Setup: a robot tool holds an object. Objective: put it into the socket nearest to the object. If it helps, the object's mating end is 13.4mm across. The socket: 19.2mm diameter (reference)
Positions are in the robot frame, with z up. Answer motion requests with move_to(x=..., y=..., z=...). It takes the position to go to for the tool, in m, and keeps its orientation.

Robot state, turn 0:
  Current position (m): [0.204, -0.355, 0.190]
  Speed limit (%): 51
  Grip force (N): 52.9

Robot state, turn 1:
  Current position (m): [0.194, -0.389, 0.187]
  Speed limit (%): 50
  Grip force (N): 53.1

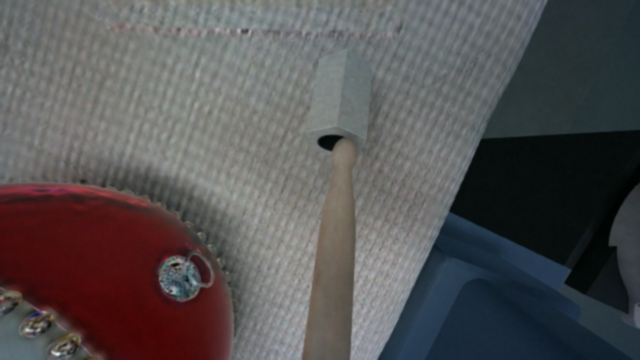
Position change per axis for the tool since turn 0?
[-0.010, -0.034, -0.003]
